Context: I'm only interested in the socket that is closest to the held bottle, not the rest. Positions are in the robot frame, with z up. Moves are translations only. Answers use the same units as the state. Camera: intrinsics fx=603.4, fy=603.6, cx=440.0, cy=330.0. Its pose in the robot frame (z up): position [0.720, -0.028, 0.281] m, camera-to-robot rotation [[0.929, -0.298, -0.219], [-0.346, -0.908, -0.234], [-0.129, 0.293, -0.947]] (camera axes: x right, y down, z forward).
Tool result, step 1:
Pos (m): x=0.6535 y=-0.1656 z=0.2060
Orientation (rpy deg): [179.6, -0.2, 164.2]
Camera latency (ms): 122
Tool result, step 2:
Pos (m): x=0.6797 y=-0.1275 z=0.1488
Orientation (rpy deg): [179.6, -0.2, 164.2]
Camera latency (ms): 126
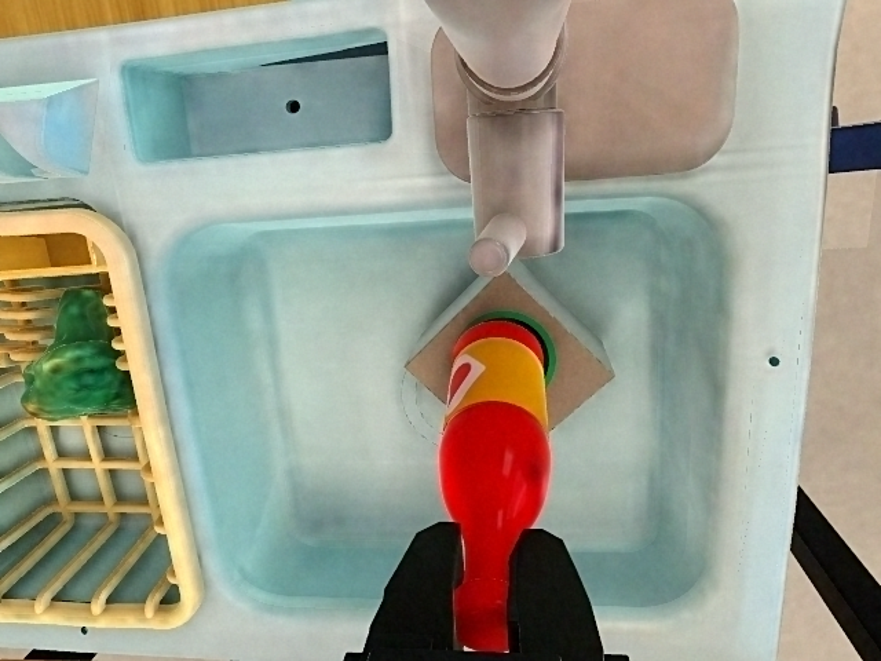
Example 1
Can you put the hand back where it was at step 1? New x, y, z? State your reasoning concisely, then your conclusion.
Now at x=0.6797 y=-0.1275 z=0.1488
Move by x=-0.0262 y=-0.0381 z=0.0572
x: 0.6797 - 0.0262 = 0.6535
y: -0.1275 - 0.0381 = -0.1656
z: 0.1488 + 0.0572 = 0.2060
Answer: x=0.6535 y=-0.1656 z=0.2060

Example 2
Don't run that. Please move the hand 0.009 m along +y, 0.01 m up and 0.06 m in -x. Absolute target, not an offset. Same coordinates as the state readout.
x=0.6197 y=-0.1185 z=0.1588

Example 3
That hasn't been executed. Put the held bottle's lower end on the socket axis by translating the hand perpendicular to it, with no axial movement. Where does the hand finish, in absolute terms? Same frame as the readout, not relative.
x=0.6807 y=-0.1310 z=0.1488

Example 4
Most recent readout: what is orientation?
[179.6, -0.2, 164.2]
